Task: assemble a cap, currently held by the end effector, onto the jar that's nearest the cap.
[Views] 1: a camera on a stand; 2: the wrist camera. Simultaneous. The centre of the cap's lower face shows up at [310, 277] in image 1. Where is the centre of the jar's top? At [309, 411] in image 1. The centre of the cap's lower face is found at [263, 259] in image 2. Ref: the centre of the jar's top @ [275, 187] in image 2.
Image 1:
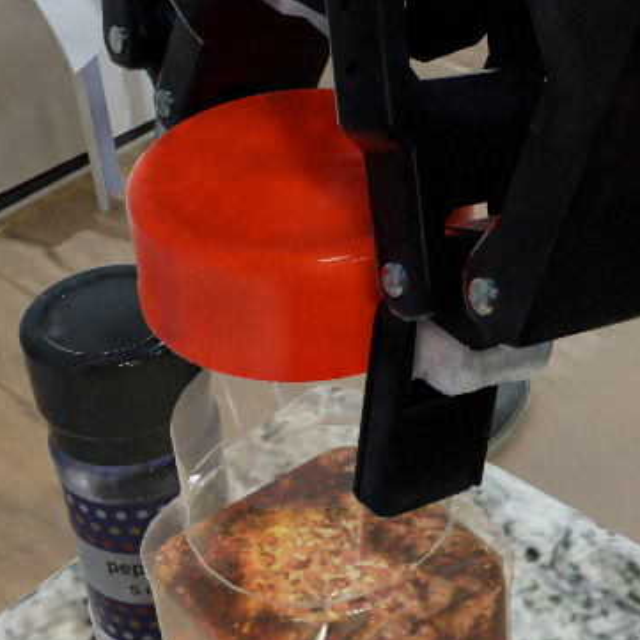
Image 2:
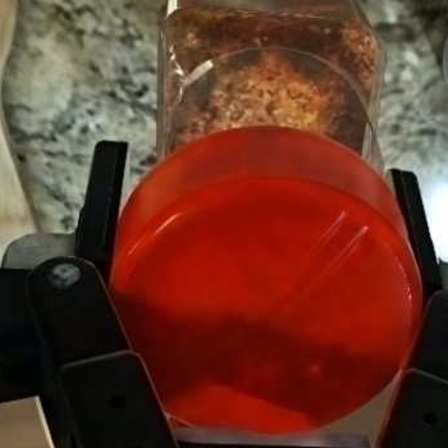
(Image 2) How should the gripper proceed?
Move the cap 4.1 mm to the right. Then slide it straight on.
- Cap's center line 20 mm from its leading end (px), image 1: [300, 174]
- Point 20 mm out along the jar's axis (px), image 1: [299, 324]
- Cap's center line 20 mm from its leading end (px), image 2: [268, 318]
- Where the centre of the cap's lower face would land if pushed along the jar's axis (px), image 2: [257, 189]
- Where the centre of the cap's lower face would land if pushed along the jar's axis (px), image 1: [326, 420]
